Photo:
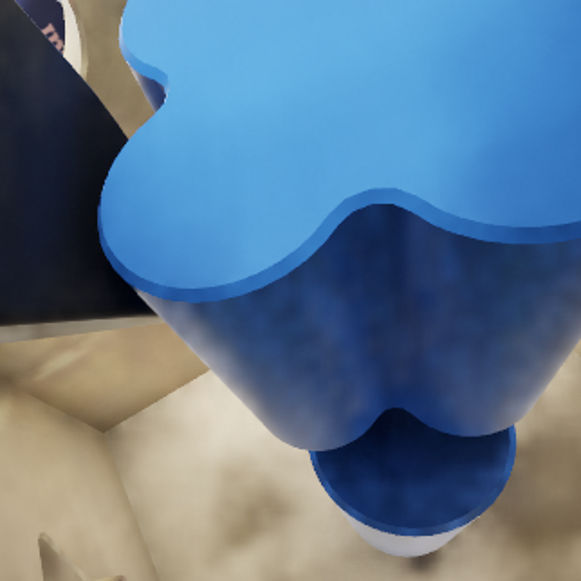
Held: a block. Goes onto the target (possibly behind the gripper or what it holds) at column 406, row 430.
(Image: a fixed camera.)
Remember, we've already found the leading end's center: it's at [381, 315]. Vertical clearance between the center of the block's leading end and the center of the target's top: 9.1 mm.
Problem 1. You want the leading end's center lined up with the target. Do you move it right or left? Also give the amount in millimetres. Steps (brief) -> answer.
Leading end at [381, 315], target at [406, 430]
Gap along the axis ≈ 9.1 mm
Pushed straight on, it lands at [382, 343]
Its miss has a component of 22.5 px left
Scale that way ≈ 6.96 px/mm
Offset = 22.5 / 6.96 = 3.2 mm
Answer: right, 3.2 mm

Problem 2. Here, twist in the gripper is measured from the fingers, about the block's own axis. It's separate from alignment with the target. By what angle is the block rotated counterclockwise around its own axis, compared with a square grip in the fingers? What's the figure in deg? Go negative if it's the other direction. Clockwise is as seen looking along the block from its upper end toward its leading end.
-3

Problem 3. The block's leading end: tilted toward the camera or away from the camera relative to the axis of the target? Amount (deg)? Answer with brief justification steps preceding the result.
Leading end at [381, 315]
30 mm back along its center line: [361, 145]
If it were straight, that would be at [371, 141]
The difference has a component of 2.7 px toward the camera
At about 9.12 px/mm, that's 2.7 / 9.12 = 0.3 mm
Its upper end leans asin(0.3 / 30) = 1° that way, so its leading end points away from the camera
Answer: away, 1°

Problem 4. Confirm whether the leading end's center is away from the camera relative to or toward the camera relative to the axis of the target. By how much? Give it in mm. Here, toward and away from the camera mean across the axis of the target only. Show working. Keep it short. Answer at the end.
Leading end at [381, 315], target at [406, 430]
Gap along the axis ≈ 9.1 mm
Pushed straight on, it lands at [382, 343]
Its miss has a component of 86.3 px away from the camera
Scale that way ≈ 6.3 px/mm
Offset = 86.3 / 6.3 = 13.7 mm
Answer: away, 13.7 mm

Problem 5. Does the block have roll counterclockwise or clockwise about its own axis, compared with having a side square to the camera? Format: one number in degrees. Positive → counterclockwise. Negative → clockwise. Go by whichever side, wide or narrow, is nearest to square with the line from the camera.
+1

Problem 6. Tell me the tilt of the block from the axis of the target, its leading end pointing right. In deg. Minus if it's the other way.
+1

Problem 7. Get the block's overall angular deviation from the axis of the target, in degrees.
2°
